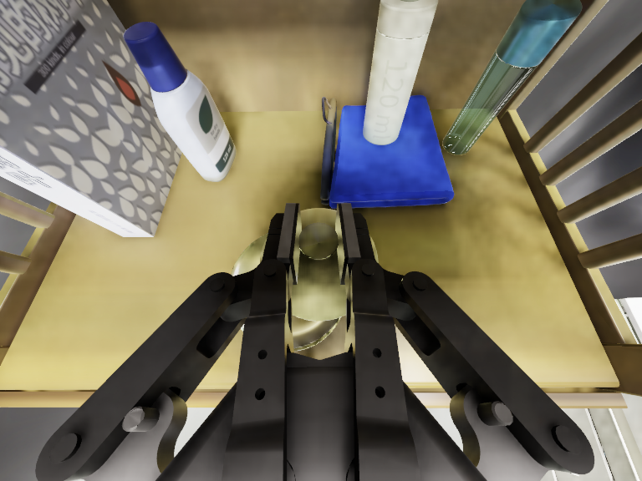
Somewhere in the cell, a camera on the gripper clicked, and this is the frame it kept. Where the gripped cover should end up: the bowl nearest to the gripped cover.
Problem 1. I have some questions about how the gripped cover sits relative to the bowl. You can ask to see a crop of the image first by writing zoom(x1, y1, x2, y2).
zoom(130, 110, 450, 430)
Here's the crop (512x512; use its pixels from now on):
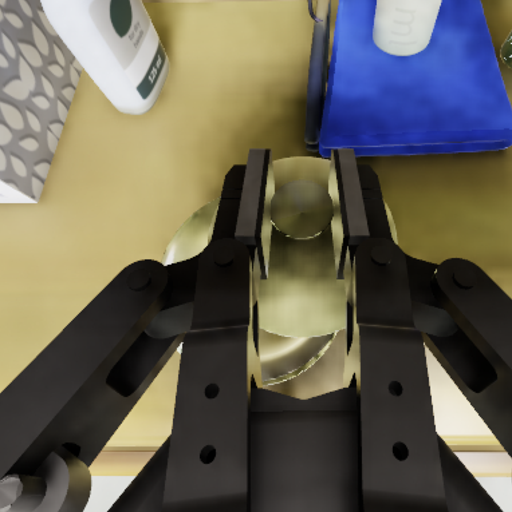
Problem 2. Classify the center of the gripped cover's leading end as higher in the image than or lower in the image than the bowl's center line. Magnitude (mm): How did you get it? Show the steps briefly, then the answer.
Bottom at [302, 238], bowl at [251, 275]
Gap along the axis ≈ 29.4 mm
Pushed straight in, it lands at [303, 257]
Its miss has a component of 17.4 px toward the top of the picture
Scale that way ≈ 2.1 px/mm
Offset = 17.4 / 2.1 = 8.3 mm
Answer: higher, 8.3 mm
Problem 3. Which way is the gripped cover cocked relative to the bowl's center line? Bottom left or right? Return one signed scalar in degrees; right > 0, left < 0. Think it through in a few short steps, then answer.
Bottom at [302, 238]
20 mm back along its center line: [301, 218]
If it were straight, that would be at [301, 219]
The difference has a component of 0.7 px right
At about 2.9 px/mm, that's 0.7 / 2.9 = 0.2 mm
Its top leans asin(0.2 / 20) = 1° that way, so its bottom points left
Answer: -1
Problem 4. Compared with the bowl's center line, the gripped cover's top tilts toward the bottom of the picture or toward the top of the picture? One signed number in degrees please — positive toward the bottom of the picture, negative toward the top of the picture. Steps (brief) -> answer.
Bottom at [302, 238]
20 mm back along its center line: [301, 218]
If it were straight, that would be at [301, 219]
The difference has a component of 1.0 px toward the top of the picture
At about 2.69 px/mm, that's 1.0 / 2.69 = 0.4 mm
Its top leans asin(0.4 / 20) = 1° that way, so its bottom points toward the bottom of the picture
Answer: -1
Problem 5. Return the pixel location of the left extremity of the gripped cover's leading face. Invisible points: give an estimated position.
[208, 238]
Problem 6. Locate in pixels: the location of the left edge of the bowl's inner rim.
[161, 275]
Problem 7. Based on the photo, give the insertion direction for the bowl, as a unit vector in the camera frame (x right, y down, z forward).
[0.01, 0.40, 0.92]
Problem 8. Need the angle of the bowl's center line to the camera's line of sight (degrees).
16°
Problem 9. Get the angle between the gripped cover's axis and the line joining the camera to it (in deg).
20°
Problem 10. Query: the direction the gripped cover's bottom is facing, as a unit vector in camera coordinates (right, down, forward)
[0.00, 0.41, 0.91]
